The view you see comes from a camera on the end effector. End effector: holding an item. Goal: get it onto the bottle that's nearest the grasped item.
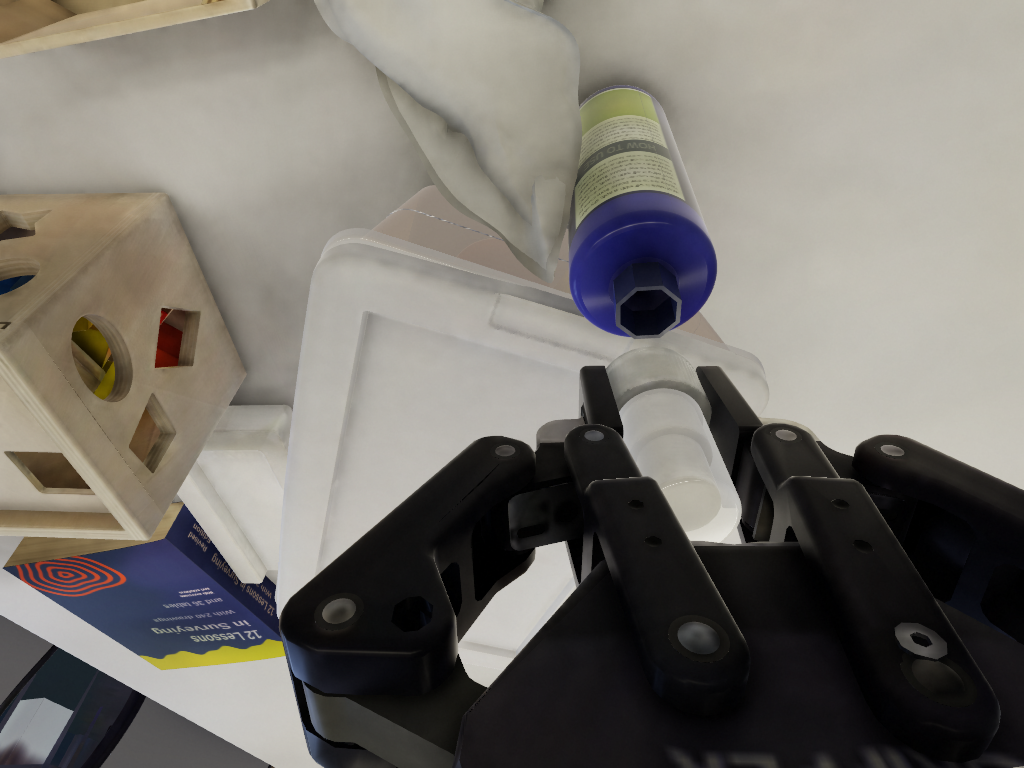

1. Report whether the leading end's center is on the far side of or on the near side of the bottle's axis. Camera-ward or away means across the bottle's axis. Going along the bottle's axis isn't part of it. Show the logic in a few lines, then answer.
Leading end at (647, 390), bottle at (648, 313)
Gap along the axis ≈ 37.5 mm
Pushed straight on, it lands at (634, 311)
Its miss has a component of 4.1 px to the near side
Scale that way ≈ 2.5 px/mm
Offset = 4.1 / 2.5 = 1.6 mm
Final answer: Near side
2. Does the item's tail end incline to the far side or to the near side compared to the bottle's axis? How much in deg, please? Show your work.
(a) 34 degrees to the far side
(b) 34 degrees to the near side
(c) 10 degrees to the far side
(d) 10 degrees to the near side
If it were straight, the item would be seen about 43° from end-on
It's seen about 33° from end-on
Its tail end leans 43 - 33 = 10° to the near side, so its leading end points to the far side
Final answer: d
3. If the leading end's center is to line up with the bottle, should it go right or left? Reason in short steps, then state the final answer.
Leading end at (647, 390), bottle at (648, 313)
Gap along the axis ≈ 37.5 mm
Pushed straight on, it lands at (634, 311)
Its miss has a component of 13.0 px left
Scale that way ≈ 3.17 px/mm
Offset = 13.0 / 3.17 = 4.1 mm
Final answer: Right
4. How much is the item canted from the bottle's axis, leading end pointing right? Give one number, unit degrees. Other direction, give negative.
-5
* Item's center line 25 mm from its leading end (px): (664, 444)
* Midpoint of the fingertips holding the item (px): (646, 396)
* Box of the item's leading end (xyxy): [597, 345, 697, 431]
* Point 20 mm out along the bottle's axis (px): (655, 352)
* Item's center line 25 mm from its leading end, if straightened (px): (657, 458)
